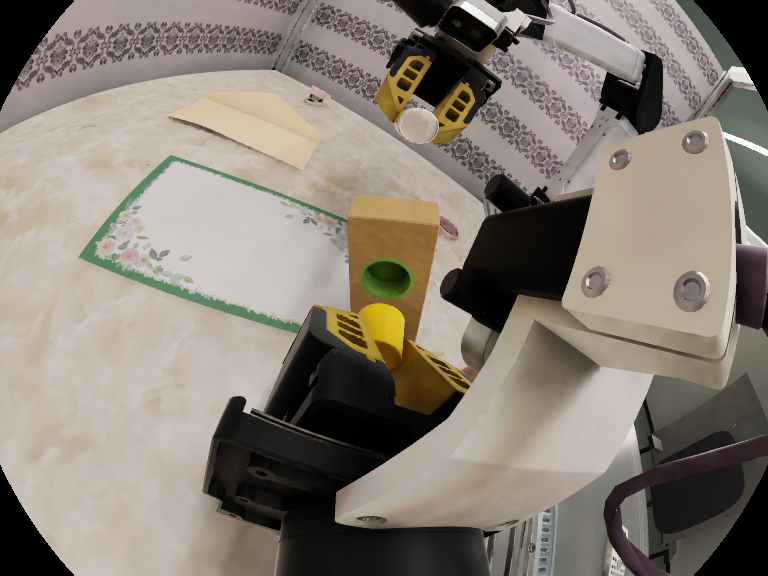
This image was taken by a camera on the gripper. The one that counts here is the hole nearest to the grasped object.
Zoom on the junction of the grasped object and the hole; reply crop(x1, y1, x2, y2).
crop(340, 220, 490, 370)
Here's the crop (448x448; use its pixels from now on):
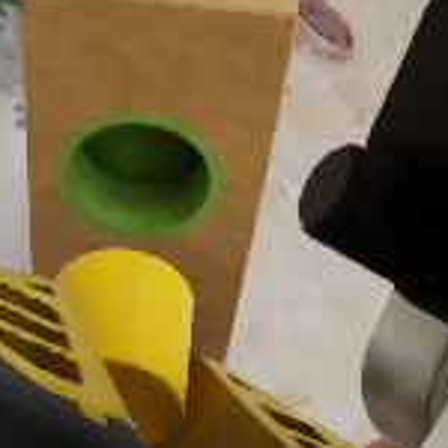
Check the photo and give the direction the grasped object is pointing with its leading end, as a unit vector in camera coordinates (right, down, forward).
[0.10, -0.64, 0.77]
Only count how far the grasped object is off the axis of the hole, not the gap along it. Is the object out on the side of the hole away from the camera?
No
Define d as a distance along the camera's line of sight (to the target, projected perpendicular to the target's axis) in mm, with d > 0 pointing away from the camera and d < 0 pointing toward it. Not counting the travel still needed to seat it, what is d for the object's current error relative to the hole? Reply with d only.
-3
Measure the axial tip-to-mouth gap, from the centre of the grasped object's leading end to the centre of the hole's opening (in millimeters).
36 mm
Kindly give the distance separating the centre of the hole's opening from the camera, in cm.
18.5 cm
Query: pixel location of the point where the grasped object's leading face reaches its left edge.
[54, 289]
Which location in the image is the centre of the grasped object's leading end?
[123, 299]
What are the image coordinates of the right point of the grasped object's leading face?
[192, 309]
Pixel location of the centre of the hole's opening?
[138, 179]
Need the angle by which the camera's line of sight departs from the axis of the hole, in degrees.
42.2 degrees
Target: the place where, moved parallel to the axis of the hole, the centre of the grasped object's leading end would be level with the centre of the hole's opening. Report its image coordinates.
[140, 169]
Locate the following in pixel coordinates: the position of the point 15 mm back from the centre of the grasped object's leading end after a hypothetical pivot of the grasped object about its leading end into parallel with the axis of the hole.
[113, 366]
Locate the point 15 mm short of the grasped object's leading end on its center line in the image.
[113, 363]
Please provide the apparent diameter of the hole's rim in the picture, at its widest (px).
143 px
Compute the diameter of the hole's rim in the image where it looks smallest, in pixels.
106 px
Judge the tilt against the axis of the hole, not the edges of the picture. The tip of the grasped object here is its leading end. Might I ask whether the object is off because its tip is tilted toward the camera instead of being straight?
No
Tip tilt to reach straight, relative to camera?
3.7° toward the camera.
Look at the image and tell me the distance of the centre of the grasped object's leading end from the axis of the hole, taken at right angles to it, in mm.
3 mm
